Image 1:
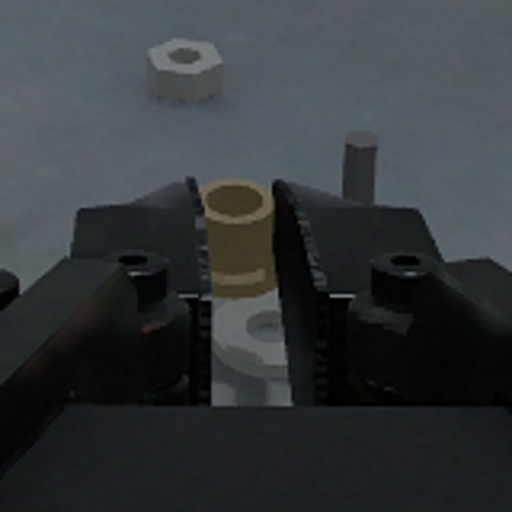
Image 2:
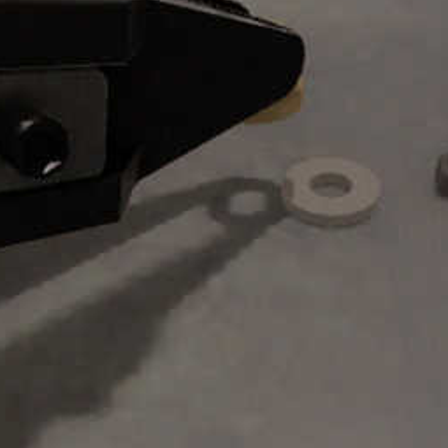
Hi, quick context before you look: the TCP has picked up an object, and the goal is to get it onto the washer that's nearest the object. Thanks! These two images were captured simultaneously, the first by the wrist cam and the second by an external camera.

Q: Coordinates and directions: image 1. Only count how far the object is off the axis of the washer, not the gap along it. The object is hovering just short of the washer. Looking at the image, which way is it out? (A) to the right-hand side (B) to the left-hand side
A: B
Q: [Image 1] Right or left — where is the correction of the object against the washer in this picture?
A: Right
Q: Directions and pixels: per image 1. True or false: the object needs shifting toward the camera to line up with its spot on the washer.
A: False
